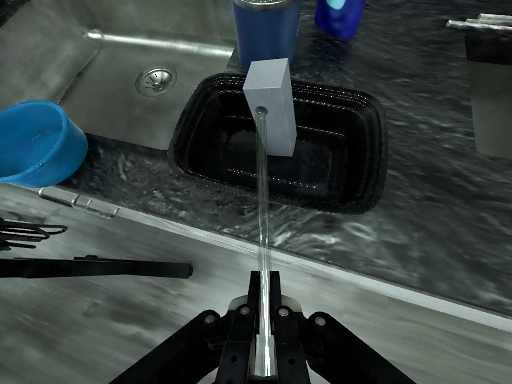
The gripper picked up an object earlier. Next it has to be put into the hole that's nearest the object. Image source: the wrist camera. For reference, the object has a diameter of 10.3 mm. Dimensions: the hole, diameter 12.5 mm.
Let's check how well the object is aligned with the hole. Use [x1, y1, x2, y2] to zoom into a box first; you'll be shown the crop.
[220, 60, 320, 160]
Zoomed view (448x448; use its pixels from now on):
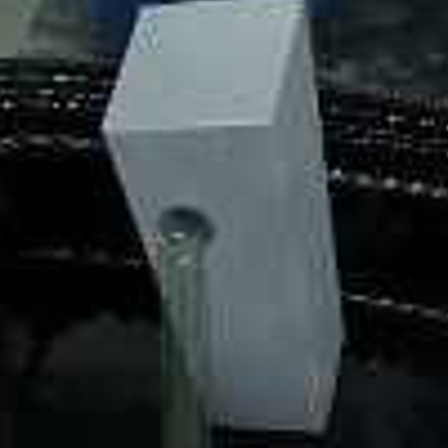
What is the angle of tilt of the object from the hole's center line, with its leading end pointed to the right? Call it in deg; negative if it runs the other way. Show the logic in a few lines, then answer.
Leading end at (181, 245)
30 mm back along its center line: (185, 369)
If it were straight, that would be at (149, 361)
The difference has a component of 36.4 px to the right
At about 4.9 px/mm, that's 36.4 / 4.9 = 7.4 mm
Its rear end leans asin(7.4 / 30) = 14° that way, so its leading end points to the left
So: -14
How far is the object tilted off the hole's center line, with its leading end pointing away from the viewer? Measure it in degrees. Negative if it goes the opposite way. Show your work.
If it were straight, the object would be seen about 50° from end-on
It's seen about 52° from end-on
Its rear end leans 52 - 50 = 2° away from the viewer, so its leading end points toward the viewer
So: -2
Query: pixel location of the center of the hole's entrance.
(186, 229)
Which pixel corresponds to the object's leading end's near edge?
(186, 229)
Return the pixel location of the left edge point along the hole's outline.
(158, 220)
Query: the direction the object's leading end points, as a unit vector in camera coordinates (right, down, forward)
[-0.02, -0.96, 0.29]
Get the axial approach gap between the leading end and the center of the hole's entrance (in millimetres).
3.8
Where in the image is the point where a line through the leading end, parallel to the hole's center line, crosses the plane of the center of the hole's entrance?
(185, 231)
